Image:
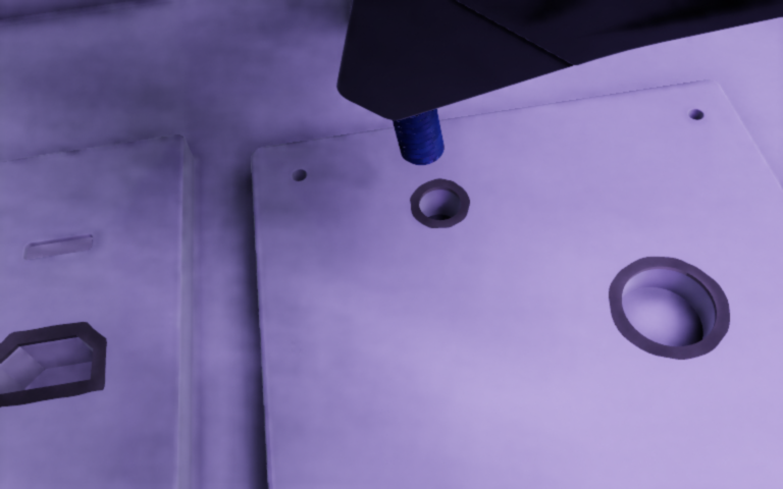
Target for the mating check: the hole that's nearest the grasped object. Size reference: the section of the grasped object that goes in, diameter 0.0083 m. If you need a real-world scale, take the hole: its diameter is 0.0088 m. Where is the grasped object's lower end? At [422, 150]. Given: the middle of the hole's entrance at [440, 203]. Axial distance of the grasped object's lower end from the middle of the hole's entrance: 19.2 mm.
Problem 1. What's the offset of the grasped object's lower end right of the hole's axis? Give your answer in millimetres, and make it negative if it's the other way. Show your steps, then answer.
Lower end at [422, 150], hole at [440, 203]
Gap along the axis ≈ 19.2 mm
Pushed straight in, it lands at [424, 211]
Its miss has a component of 15.7 px left
Scale that way ≈ 4.77 px/mm
Offset = 15.7 / 4.77 = 3.3 mm
Answer: -3.3
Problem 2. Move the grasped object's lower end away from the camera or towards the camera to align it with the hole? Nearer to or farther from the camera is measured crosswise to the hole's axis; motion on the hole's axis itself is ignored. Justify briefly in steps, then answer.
Lower end at [422, 150], hole at [440, 203]
Gap along the axis ≈ 19.2 mm
Pushed straight in, it lands at [424, 211]
Its miss has a component of 8.3 px towards the camera
Scale that way ≈ 3.81 px/mm
Offset = 8.3 / 3.81 = 2.2 mm
Answer: Away
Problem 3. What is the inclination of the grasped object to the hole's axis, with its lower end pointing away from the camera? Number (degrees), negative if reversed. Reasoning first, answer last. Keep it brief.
Lower end at [422, 150]
10 mm back along its center line: [413, 112]
If it were straight, that would be at [421, 112]
The difference has a component of 0.4 px away from the camera
At about 4.14 px/mm, that's 0.4 / 4.14 = 0.1 mm
Its tail end leans asin(0.1 / 10) = 1° that way, so its lower end points towards the camera
Answer: -1
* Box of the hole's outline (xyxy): [419, 186, 461, 220]
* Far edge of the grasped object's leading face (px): [422, 134]
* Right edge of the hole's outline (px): [461, 203]
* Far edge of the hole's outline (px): [439, 186]
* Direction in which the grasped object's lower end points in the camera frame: [0.19, 0.56, 0.81]
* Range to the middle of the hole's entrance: 14.8 cm
